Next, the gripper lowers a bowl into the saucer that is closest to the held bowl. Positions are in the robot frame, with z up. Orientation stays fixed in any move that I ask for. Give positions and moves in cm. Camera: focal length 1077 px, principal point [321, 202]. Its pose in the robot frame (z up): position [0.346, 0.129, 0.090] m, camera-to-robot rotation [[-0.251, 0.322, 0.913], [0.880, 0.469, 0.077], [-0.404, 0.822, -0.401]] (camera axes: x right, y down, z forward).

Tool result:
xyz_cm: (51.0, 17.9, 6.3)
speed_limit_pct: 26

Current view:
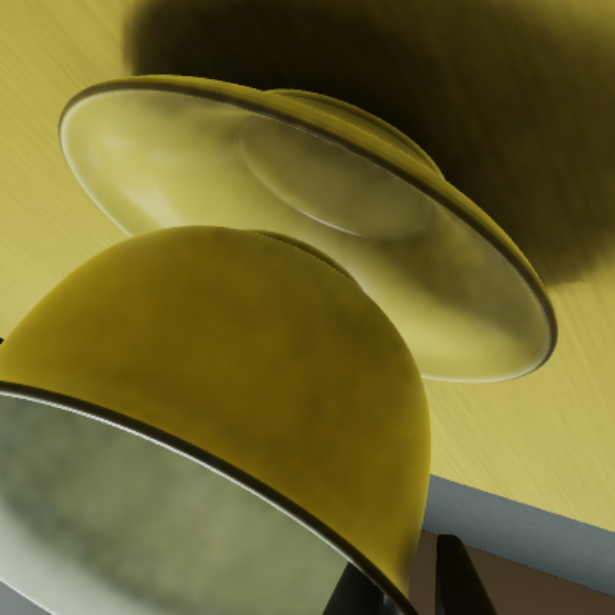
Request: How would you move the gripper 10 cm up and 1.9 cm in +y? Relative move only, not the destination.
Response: (0.0, 1.9, 10.0)

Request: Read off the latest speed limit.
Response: 26%

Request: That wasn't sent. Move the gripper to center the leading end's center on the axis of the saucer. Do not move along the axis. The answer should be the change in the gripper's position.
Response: (-0.4, -0.2, 0.0)
